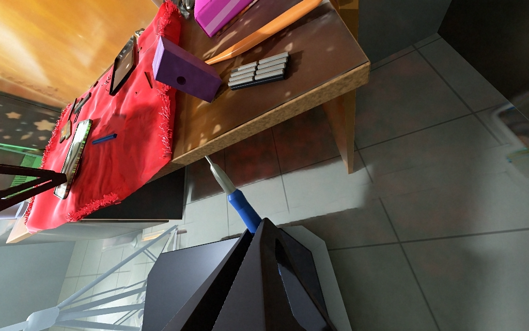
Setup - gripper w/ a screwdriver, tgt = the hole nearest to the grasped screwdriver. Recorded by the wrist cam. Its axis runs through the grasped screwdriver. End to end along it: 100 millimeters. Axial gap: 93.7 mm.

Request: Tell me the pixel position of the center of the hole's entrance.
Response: (181, 80)

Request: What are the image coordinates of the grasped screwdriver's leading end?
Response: (205, 155)

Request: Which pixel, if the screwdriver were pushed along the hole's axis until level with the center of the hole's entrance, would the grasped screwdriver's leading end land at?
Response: (180, 80)

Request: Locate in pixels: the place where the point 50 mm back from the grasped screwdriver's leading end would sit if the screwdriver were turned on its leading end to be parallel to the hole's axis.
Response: (233, 238)

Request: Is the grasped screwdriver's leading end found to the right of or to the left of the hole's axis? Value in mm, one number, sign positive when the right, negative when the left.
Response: 0

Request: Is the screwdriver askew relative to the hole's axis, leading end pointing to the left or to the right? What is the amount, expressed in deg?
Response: left, 17°

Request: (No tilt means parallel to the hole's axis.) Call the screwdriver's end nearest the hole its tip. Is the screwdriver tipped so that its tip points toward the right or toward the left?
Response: Its tip points toward the left.

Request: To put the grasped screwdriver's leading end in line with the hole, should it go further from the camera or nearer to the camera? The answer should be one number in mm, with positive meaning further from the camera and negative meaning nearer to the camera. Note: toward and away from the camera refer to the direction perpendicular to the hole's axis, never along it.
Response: 0

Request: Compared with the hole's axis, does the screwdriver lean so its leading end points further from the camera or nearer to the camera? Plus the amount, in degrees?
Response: nearer, 34°

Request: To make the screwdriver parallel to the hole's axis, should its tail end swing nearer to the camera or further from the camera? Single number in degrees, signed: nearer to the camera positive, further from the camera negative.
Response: 34
